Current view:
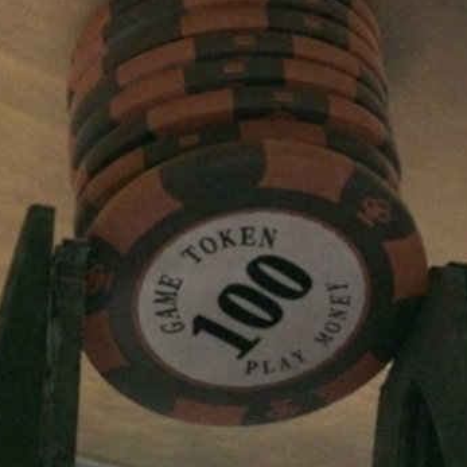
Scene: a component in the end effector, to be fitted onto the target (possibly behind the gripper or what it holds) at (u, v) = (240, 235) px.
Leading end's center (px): (249, 286)
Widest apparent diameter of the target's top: 331 px
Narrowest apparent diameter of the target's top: 159 px
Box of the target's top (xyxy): [73, 144, 402, 308]
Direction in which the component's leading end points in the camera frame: [-0.13, -0.65, 0.75]
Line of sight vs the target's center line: 62 deg
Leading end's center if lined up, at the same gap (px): (250, 310)
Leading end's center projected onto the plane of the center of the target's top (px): (239, 209)

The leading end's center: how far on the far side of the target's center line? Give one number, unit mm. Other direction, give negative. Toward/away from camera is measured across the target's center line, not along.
-6.4

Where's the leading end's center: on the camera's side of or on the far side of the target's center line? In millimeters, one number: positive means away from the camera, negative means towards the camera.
-6.4

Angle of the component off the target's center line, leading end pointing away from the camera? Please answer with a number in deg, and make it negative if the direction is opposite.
23

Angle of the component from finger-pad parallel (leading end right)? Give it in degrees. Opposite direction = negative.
-1

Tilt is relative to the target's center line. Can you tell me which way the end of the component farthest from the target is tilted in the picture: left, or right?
Right

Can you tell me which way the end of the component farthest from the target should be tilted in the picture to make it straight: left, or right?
Left
